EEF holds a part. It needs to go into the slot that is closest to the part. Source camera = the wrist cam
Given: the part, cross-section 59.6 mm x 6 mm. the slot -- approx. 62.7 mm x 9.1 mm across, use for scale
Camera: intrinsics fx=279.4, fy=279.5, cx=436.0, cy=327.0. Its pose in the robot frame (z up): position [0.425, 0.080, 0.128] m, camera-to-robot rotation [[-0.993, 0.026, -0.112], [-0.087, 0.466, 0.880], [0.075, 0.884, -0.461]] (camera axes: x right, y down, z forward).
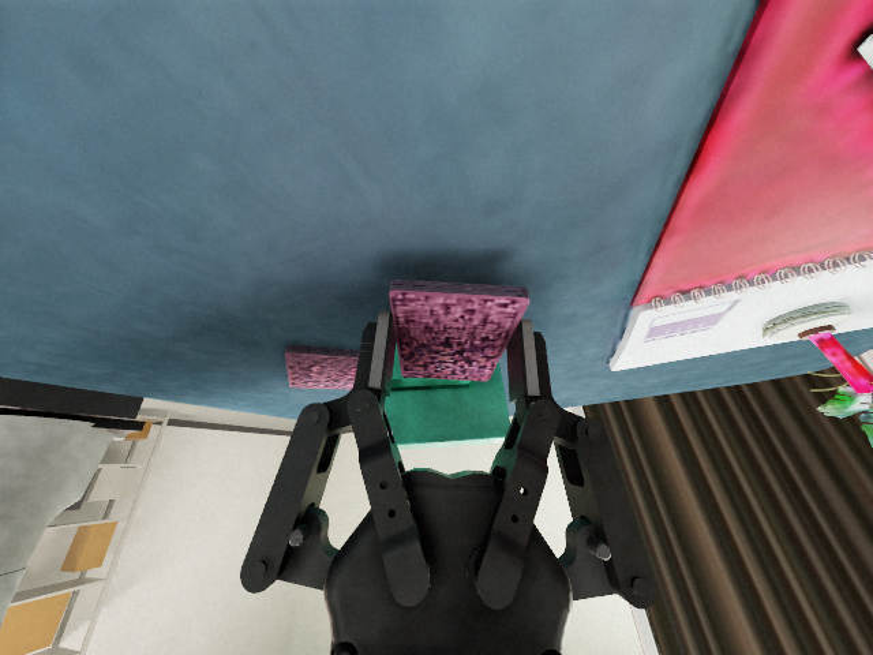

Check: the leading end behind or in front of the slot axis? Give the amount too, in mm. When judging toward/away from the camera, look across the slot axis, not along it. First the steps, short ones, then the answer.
Leading end at [445, 375], slot at [432, 383]
Gap along the axis ≈ 12.6 mm
Pushed straight in, it lands at [443, 380]
Its miss has a component of 5.7 px away from the viewer
Scale that way ≈ 1.34 px/mm
Offset = 5.7 / 1.34 = 4.3 mm
=> behind, 4.3 mm

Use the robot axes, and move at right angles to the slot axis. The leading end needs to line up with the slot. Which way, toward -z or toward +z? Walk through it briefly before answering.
Move to the right ≈ -6.8 mm, along [-0.93, 0.00, 0.36]
Move away from the viewer ≈ -4.3 mm, along [-0.36, 0.00, -0.93]
z: -6.8 × 0.36 + -4.3 × -0.93 = 1.6 mm
=> +z

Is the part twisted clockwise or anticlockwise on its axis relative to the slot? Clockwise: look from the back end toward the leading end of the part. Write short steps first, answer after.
Across its leading end, its midline runs from [402, 373] to [487, 377]
Matched to the slot, that would run from [402, 377] to [486, 372]
So it's rolled about 7° clockwise
=> clockwise

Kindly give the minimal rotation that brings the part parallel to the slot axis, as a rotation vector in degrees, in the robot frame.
[-5, 0, -2]

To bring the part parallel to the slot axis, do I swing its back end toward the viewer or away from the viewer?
toward

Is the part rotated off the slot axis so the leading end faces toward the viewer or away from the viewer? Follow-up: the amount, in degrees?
toward, 4°

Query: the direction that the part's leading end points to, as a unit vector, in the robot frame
[-0.04, 0.99, 0.09]

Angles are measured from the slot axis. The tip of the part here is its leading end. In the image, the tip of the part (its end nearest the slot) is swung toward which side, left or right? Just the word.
right

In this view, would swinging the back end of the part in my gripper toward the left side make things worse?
Yes

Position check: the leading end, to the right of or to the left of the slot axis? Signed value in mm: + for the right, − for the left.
6.8

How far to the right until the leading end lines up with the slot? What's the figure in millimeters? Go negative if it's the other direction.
-6.8

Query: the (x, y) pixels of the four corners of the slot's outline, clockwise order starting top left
[388, 379], [474, 375], [476, 387], [388, 391]

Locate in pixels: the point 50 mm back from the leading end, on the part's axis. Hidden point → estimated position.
[451, 337]

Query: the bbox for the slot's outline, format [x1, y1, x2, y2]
[388, 375, 476, 391]

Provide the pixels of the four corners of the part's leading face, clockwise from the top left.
[403, 369], [487, 373], [487, 381], [402, 377]

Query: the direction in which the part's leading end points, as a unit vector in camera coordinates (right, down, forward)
[-0.04, 0.55, 0.84]
